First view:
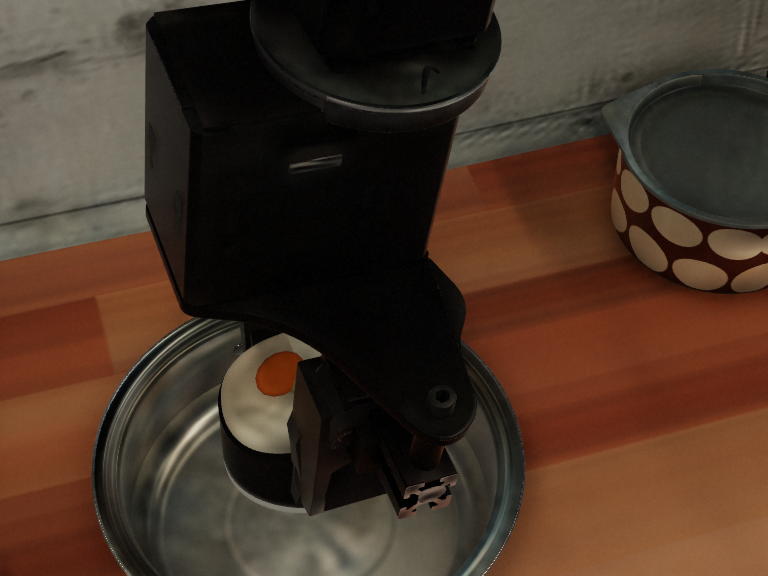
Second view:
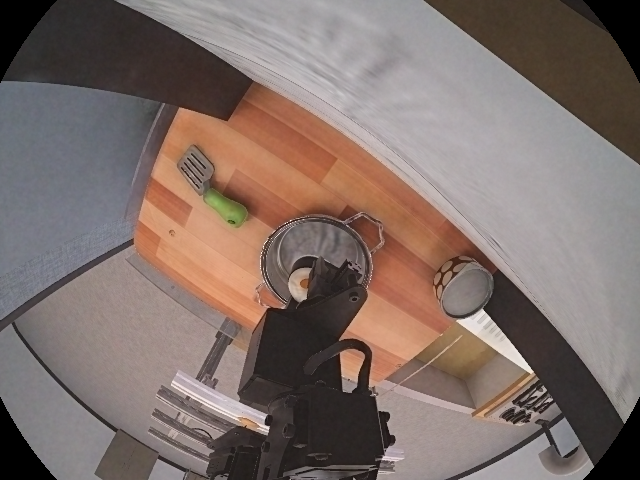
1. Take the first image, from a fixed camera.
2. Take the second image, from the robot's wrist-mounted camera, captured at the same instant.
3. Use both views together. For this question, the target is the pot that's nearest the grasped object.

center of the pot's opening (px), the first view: (309, 452)
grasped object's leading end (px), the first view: (307, 448)
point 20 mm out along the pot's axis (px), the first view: (308, 401)
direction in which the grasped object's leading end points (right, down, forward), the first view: [-0.04, 0.64, 0.77]
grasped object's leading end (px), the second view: (314, 272)
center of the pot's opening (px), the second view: (315, 271)
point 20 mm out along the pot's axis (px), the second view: (313, 283)
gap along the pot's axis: 2 mm
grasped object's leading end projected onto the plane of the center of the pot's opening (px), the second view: (314, 271)
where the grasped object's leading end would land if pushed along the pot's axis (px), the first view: (308, 454)
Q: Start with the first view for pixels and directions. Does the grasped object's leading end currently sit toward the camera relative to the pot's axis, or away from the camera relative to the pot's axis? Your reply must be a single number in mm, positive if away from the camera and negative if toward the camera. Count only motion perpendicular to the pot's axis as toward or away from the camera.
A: -1
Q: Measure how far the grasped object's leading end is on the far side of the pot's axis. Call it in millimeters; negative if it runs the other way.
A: -1
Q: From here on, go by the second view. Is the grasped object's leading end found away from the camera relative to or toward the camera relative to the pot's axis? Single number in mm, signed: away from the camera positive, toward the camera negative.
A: 0
